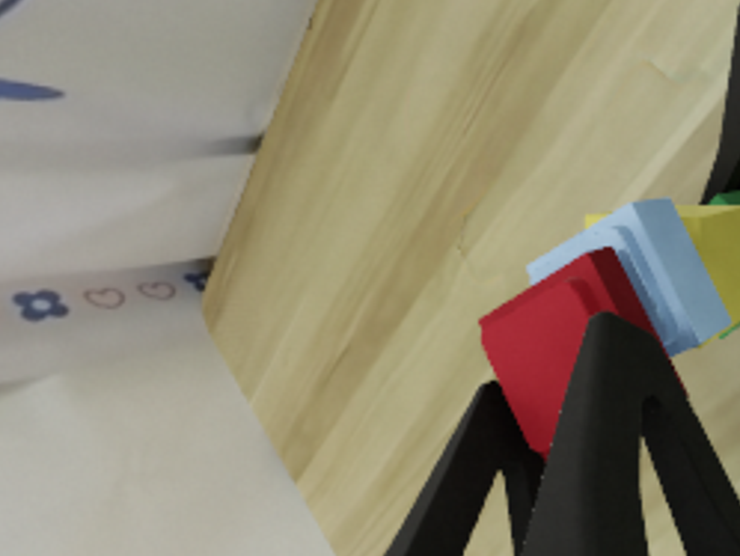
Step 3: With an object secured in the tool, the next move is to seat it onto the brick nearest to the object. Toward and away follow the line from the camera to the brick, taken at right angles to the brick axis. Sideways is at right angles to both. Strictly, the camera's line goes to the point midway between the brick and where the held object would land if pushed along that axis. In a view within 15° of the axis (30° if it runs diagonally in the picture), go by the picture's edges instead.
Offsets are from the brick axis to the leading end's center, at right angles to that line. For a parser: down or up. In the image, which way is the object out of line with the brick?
down
